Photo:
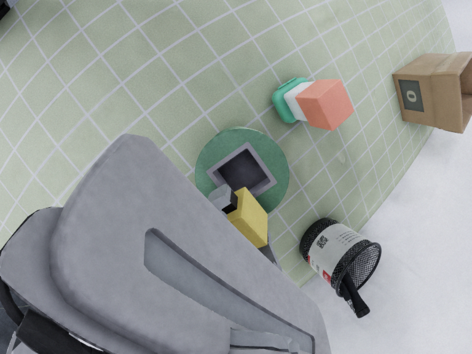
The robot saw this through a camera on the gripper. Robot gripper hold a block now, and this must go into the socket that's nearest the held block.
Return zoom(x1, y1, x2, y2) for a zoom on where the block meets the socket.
zoom(160, 120, 320, 280)
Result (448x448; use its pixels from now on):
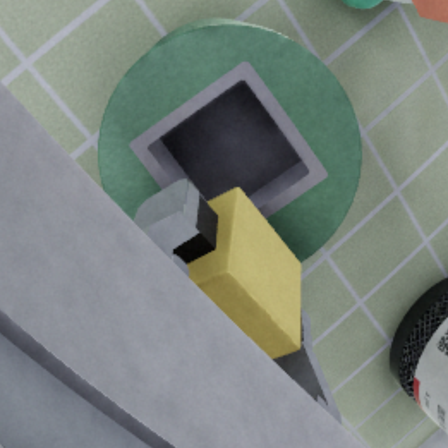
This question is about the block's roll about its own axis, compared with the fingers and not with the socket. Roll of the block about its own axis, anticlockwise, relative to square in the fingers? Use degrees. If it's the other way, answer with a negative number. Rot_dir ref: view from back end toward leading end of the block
-1
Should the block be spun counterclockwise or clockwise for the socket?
Counterclockwise
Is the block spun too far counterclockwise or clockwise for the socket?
Clockwise
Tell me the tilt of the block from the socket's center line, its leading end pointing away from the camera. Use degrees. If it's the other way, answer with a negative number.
-21
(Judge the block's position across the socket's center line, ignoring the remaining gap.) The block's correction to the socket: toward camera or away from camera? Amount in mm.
Toward camera, 24.6 mm.
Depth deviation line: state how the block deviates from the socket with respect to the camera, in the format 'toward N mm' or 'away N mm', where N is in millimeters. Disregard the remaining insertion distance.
away 24.6 mm
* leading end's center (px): [222, 247]
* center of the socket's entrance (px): [228, 160]
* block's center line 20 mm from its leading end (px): [213, 296]
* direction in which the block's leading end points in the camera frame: [0.13, -0.56, 0.82]
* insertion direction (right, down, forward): [0.06, -0.23, 0.97]
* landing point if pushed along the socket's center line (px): [223, 237]
